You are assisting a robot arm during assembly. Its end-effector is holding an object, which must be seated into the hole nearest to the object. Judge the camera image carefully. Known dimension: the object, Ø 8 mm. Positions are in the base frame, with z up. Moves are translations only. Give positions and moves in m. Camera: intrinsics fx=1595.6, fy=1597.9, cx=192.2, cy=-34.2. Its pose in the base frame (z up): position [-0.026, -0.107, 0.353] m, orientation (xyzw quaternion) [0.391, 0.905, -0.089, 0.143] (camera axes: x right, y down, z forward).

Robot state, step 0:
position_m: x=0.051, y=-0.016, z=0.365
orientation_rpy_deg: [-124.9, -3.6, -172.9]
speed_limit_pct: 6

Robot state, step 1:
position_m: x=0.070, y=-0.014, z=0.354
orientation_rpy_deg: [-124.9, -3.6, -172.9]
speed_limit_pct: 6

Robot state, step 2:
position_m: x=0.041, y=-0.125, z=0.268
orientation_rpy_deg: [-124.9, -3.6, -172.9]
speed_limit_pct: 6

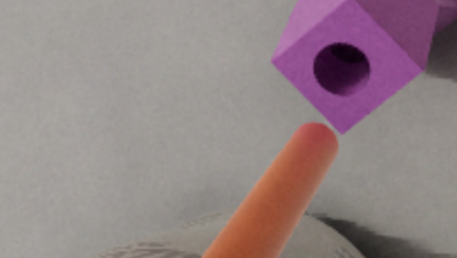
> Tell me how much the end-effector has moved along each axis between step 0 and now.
x=-0.010, y=-0.109, z=-0.097
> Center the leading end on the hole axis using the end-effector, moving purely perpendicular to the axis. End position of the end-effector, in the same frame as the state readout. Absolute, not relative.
x=0.041, y=-0.125, z=0.268
